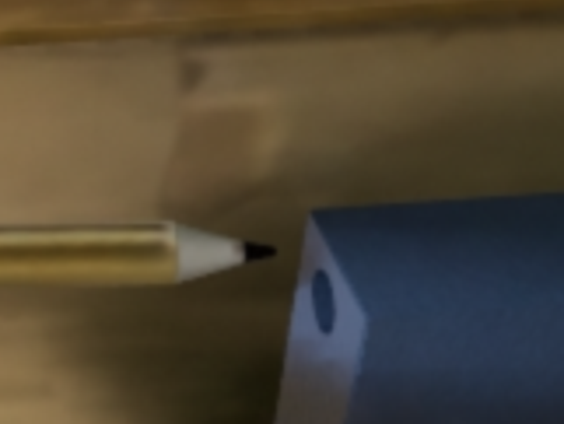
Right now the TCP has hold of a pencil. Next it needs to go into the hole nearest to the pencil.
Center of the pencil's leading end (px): (277, 251)
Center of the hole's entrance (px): (323, 301)
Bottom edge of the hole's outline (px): (326, 335)
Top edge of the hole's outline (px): (319, 267)
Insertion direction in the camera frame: [0.99, -0.05, 0.15]
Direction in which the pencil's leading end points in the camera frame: [1.00, -0.01, 0.03]
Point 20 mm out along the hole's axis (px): (184, 312)
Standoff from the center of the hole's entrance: 6.7 mm
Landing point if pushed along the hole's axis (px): (324, 248)

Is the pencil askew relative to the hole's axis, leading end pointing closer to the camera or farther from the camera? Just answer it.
Closer

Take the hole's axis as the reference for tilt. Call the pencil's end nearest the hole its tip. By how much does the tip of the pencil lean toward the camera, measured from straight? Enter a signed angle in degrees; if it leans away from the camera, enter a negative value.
6°

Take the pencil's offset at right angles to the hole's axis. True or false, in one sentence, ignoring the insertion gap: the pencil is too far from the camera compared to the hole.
False, it is not too far from the camera.

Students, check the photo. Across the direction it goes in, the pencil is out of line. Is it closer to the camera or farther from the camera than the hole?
Closer

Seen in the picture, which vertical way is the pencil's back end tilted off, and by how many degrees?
Up, 3°

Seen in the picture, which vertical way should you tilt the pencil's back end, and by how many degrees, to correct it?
Down, 3°
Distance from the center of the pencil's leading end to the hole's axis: 7.9 mm
